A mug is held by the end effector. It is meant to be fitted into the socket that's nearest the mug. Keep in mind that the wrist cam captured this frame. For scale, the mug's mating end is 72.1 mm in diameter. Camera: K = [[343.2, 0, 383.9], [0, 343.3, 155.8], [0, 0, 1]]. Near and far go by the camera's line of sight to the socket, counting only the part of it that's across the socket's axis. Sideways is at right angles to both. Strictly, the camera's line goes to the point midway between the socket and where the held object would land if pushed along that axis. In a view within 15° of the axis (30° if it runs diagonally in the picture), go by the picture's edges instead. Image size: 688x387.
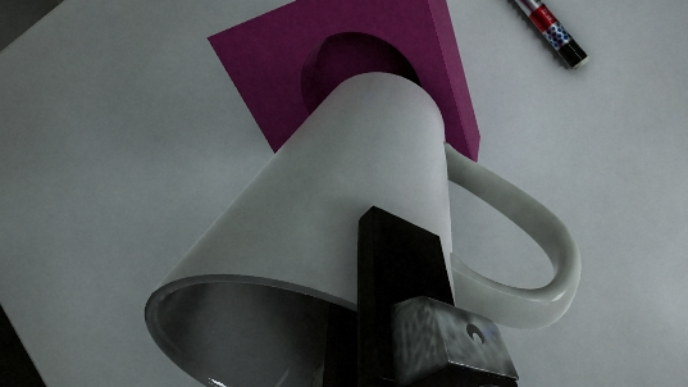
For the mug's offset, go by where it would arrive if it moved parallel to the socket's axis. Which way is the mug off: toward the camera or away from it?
Away from the camera, 4.9 mm.

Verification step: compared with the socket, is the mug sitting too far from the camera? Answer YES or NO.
YES

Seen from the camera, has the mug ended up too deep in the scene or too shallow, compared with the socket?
Too deep

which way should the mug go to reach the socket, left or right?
left

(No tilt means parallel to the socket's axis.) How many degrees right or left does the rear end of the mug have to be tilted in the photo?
6° left.

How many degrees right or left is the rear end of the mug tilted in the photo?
6° right.

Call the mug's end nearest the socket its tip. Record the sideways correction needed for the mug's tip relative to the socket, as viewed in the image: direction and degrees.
Right, 6°
